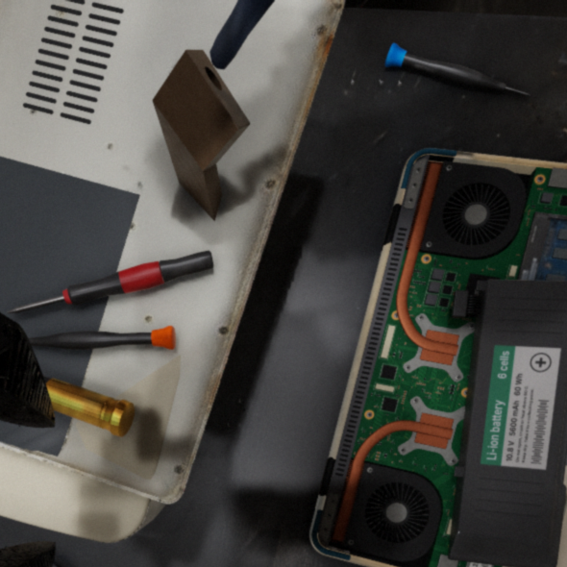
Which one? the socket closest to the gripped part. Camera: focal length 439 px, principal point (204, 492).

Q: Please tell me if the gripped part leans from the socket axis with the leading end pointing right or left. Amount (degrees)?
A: 4.0° right
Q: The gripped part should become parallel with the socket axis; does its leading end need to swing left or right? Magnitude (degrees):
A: 4.0° left
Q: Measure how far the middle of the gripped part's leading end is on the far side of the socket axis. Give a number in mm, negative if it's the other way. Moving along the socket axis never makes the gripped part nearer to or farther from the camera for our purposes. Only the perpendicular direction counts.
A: -7
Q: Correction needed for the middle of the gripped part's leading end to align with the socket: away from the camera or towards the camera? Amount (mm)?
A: 7 mm away
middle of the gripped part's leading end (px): (214, 64)
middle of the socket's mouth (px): (213, 78)
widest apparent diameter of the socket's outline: 29 px
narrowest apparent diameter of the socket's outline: 6 px
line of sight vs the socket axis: 76.3°
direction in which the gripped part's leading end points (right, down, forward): [-0.62, 0.31, 0.72]
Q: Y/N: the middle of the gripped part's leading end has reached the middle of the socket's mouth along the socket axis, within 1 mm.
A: no
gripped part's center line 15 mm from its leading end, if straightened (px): (238, 32)
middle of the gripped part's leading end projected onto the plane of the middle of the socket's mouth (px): (206, 75)
